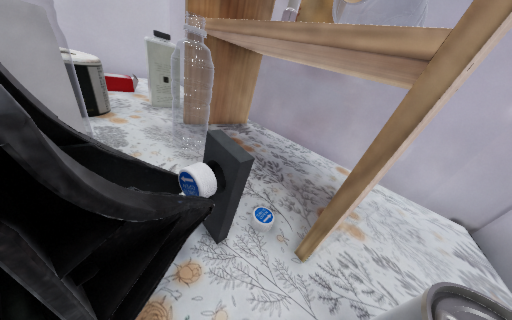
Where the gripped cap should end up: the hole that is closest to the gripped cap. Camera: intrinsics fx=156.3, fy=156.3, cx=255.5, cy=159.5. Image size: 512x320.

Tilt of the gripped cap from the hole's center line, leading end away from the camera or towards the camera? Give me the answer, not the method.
Away

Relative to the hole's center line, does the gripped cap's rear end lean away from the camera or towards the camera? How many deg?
7° towards

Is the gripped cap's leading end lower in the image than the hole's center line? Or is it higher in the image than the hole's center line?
Higher

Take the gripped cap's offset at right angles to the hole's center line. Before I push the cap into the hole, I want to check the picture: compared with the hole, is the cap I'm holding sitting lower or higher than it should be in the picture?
higher

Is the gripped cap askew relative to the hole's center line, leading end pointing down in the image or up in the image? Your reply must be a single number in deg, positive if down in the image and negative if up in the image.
-7

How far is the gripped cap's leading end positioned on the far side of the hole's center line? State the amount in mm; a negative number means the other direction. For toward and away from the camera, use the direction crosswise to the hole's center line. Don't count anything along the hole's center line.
-1.1
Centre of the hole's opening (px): [215, 177]
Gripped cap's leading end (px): [205, 178]
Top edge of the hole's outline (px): [209, 160]
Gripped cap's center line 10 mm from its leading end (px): [194, 183]
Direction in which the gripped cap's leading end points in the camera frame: [0.56, -0.30, 0.77]
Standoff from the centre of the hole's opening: 10.1 mm
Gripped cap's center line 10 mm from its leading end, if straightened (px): [193, 182]
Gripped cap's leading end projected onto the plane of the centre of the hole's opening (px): [215, 175]
